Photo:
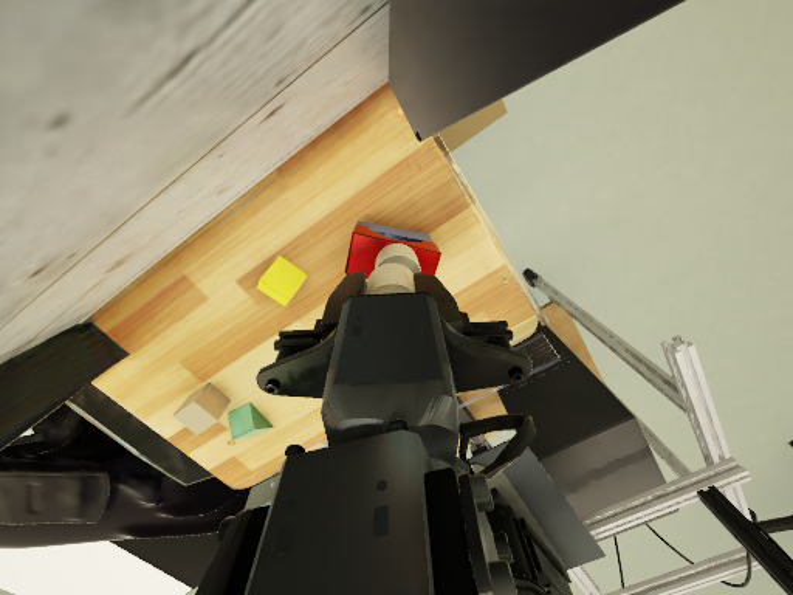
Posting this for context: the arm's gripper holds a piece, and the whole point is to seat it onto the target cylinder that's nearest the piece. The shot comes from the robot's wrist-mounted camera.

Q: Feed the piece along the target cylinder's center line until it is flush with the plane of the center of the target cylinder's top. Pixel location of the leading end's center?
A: (392, 282)
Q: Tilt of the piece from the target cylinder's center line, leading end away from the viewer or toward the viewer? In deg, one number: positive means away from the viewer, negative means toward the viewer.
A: -2
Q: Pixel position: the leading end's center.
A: (392, 286)
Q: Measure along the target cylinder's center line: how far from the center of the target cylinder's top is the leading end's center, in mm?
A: Can't tell exactly at this size: about 0 to 17 mm. A closer look would help.
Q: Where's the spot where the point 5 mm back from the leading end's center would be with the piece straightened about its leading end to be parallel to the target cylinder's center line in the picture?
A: (392, 289)
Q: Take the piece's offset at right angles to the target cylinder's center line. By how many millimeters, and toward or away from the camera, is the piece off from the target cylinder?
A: 1.7 mm away from the camera.
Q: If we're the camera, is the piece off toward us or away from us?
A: away from us
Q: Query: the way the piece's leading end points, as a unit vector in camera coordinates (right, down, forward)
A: [-0.02, -0.43, 0.90]
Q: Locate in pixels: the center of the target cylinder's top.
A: (398, 278)
